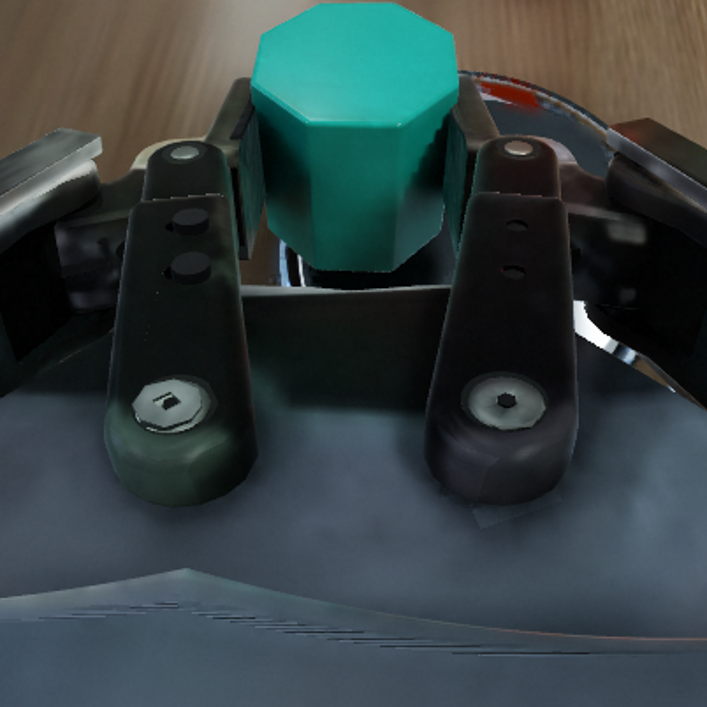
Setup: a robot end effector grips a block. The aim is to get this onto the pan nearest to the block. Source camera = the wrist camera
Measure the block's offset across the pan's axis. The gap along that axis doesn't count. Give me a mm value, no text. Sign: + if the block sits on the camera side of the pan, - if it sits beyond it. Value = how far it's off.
7.8
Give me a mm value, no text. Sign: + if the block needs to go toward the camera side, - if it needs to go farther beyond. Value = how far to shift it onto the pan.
-7.8
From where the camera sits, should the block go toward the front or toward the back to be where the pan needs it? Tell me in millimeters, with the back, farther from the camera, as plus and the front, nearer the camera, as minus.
+7.8 mm
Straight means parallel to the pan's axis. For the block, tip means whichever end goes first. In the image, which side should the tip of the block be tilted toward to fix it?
Left
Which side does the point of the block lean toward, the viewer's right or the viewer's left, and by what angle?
The viewer's right, 4°
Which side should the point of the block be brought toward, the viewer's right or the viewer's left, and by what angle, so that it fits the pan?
The viewer's left, 4°
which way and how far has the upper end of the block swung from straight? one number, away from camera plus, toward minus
+15°
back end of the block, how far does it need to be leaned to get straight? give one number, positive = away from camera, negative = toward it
-15°
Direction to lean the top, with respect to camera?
Toward the camera.
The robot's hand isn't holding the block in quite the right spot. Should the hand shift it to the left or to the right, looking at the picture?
It should shift it to the right.
